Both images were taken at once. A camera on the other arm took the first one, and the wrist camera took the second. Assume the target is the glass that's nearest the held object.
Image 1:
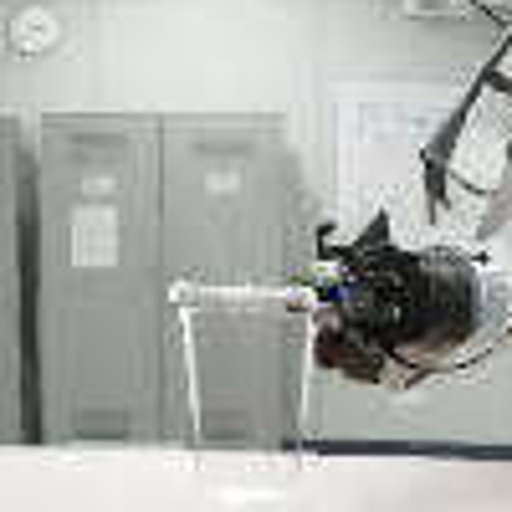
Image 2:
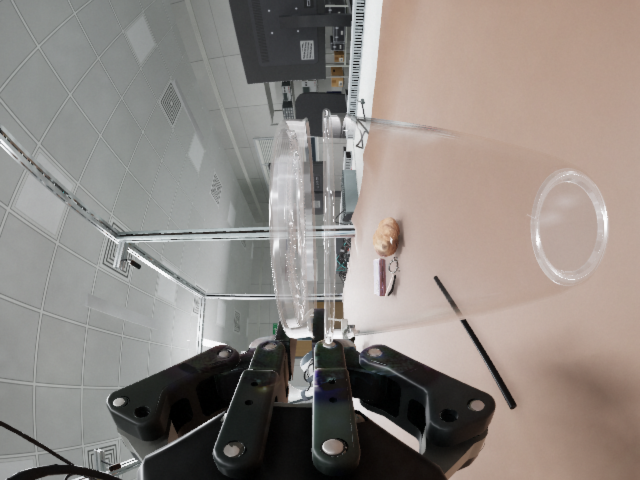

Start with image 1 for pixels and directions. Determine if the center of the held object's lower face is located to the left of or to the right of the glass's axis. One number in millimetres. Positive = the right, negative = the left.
-5
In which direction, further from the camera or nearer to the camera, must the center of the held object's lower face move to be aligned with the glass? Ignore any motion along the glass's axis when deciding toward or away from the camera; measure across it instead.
Further
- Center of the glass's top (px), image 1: [249, 308]
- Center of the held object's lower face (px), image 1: [242, 302]
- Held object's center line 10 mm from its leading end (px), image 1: [242, 288]
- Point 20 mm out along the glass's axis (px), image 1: [249, 281]
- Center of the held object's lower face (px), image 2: [312, 227]
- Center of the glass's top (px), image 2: [323, 227]
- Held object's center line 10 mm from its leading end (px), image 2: [291, 228]
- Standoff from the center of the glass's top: 5 mm
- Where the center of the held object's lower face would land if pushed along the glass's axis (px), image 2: [323, 227]
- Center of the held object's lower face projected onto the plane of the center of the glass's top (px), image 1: [242, 308]
